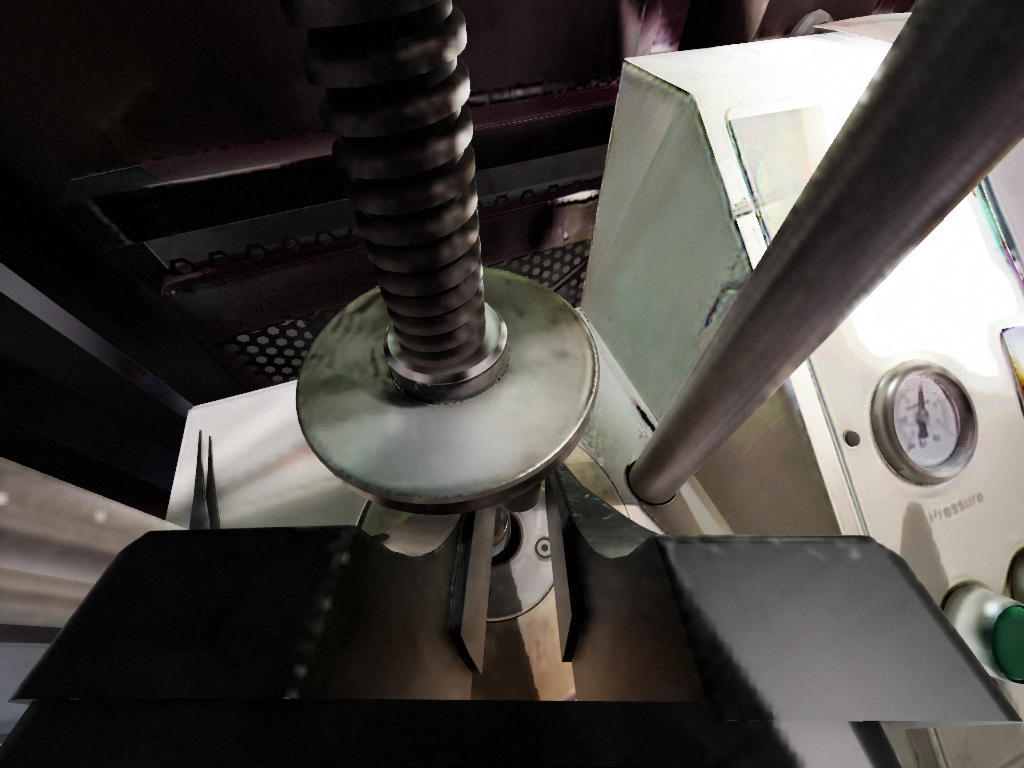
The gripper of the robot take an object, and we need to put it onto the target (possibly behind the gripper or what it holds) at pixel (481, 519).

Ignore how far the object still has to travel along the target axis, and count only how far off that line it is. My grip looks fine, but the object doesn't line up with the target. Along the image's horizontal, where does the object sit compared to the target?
To the right of it.
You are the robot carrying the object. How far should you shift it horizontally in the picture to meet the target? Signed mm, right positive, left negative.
-17.0 mm
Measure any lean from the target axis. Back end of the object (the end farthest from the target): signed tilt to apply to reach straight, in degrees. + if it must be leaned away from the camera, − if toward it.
-8°
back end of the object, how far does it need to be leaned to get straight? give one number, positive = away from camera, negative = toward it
-8°
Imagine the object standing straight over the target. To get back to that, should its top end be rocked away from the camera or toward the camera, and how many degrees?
Toward the camera, 8 degrees.
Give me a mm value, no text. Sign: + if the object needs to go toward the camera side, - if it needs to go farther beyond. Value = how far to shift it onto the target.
5.2
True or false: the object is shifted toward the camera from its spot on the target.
False
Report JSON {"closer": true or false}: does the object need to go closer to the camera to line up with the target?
{"closer": true}
